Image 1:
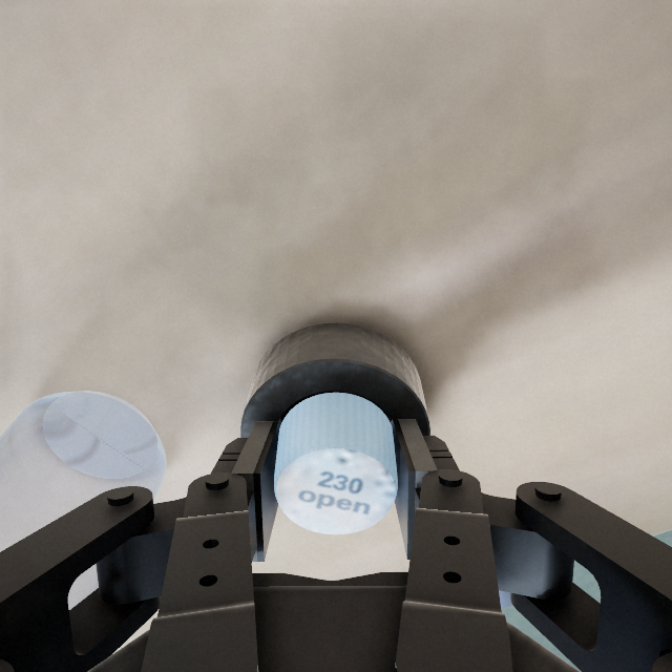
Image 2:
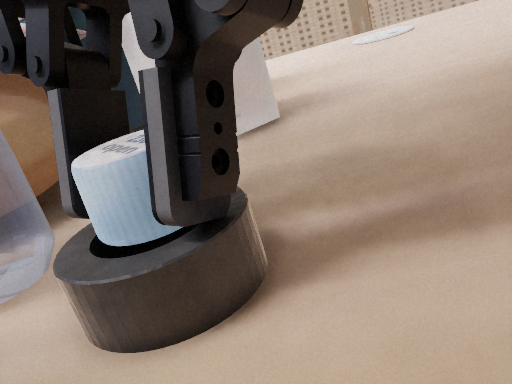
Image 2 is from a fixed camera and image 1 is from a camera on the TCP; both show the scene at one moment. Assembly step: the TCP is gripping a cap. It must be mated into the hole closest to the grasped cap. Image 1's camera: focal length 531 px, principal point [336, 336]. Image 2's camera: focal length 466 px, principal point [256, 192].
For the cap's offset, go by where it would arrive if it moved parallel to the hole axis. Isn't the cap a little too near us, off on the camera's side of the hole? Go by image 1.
Yes
